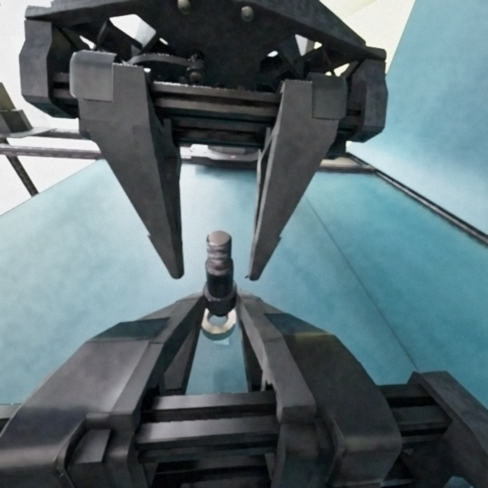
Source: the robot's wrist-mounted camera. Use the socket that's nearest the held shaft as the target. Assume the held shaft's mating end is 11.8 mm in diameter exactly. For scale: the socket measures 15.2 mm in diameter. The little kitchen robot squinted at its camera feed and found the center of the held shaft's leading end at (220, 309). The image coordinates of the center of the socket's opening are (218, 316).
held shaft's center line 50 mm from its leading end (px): (219, 261)
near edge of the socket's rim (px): (218, 326)
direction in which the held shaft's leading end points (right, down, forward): [-0.07, 0.72, 0.69]
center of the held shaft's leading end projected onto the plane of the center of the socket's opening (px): (220, 316)
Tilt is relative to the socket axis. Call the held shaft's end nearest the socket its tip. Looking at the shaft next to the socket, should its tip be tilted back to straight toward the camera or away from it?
Its tip should be tilted back toward the camera.
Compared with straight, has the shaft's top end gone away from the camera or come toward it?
Toward
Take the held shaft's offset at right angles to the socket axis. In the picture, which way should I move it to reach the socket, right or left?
left
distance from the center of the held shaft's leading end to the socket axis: 1.8 mm
